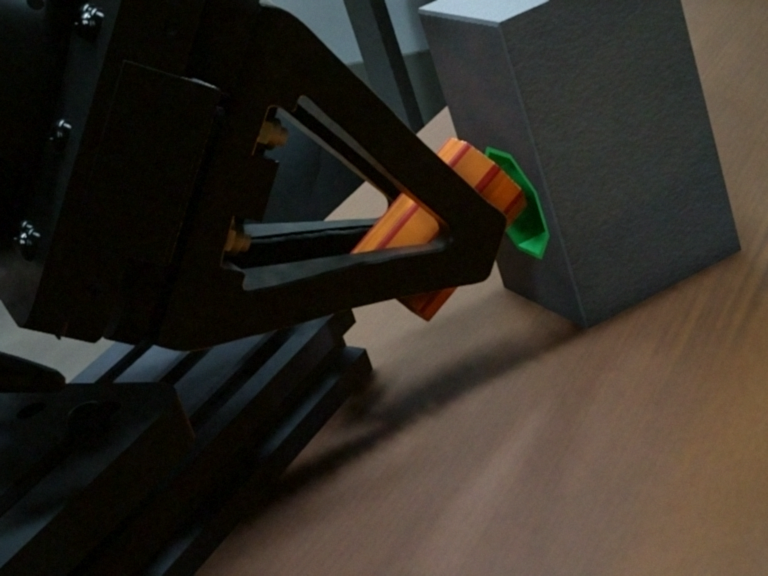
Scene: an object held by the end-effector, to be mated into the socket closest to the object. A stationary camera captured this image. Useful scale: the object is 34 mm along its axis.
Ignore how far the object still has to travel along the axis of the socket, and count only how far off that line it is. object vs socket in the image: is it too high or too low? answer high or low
high

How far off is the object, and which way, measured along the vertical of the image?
8.8 mm toward the top

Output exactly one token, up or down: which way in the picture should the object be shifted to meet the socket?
down

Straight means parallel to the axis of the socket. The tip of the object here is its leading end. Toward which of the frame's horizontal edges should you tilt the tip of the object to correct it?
Toward the bottom edge

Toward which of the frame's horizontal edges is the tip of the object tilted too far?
Toward the top edge

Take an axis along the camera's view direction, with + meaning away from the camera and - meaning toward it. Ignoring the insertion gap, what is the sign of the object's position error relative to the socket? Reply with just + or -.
-

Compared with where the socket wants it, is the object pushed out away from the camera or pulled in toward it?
Pulled in

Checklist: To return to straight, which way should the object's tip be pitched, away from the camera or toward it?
The tip should be pitched 11° away from the camera.

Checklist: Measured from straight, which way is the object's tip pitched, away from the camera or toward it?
The tip is pitched 11° toward the camera.
